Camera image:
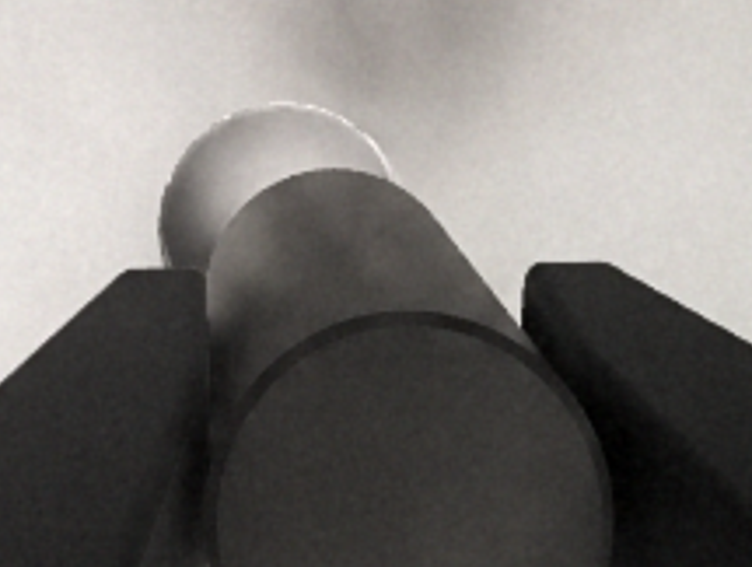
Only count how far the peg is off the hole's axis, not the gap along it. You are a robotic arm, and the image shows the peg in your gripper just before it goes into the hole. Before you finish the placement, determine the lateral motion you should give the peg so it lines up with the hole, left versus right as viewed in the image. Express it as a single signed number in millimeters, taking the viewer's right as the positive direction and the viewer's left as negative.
-2.3 mm
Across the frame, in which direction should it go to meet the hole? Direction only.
left
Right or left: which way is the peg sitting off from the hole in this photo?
right
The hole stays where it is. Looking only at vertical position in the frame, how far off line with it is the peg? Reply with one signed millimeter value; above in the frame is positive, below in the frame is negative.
-2.0 mm
